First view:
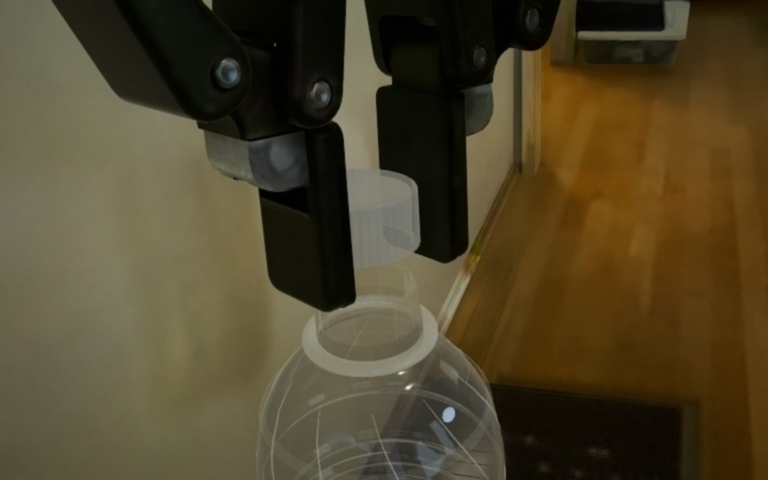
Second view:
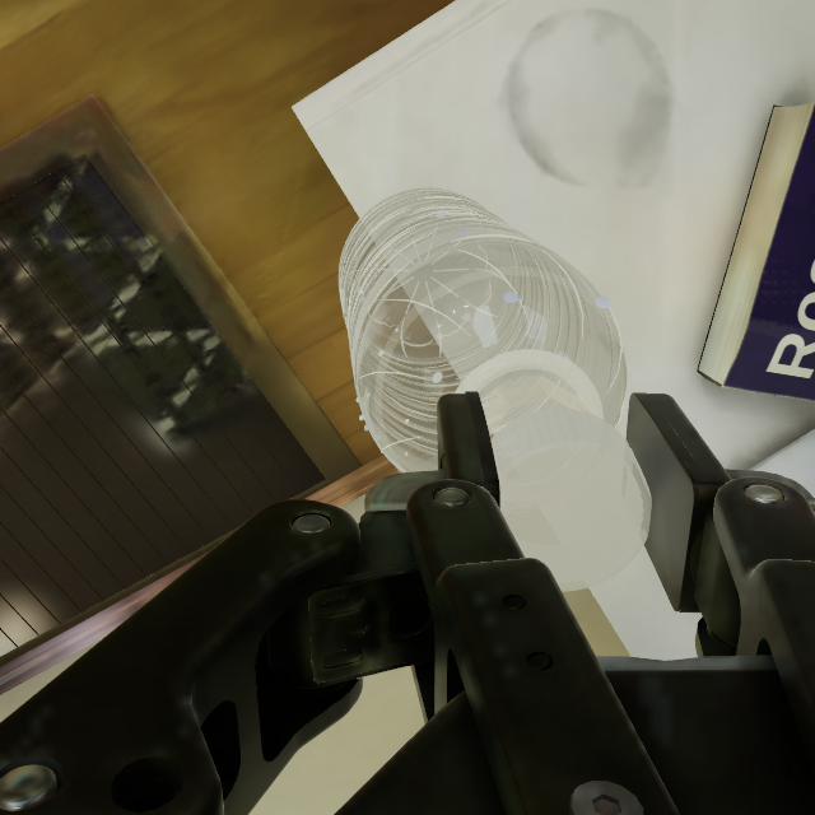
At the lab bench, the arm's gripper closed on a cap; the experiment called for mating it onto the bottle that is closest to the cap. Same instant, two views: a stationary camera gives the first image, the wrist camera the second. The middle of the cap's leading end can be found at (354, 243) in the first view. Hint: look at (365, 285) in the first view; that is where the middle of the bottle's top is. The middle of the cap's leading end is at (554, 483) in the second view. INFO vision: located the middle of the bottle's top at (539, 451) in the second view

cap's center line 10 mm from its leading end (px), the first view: (352, 201)
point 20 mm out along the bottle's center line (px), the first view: (359, 205)
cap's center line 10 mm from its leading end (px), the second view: (563, 510)
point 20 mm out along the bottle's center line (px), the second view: (567, 494)
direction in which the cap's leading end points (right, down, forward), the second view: [0.00, -0.39, 0.92]
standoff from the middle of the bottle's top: 10.1 mm
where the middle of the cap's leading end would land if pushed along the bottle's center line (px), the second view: (541, 461)
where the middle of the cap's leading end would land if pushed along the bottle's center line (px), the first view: (358, 282)
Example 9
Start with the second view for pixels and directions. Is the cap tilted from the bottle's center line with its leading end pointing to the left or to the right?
right
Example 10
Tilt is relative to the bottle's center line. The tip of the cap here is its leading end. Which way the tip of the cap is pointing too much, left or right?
It points too much to the right.
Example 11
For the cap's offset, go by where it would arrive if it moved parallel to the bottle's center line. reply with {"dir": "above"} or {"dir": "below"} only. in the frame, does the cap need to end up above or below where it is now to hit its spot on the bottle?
{"dir": "above"}
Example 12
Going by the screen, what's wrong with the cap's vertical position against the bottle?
It's low
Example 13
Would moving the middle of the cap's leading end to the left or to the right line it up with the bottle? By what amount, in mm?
0.4 mm left
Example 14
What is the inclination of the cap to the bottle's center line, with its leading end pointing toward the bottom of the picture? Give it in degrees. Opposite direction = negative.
-4.2
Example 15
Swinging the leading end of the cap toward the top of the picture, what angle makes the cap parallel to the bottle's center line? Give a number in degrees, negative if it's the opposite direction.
-4.2
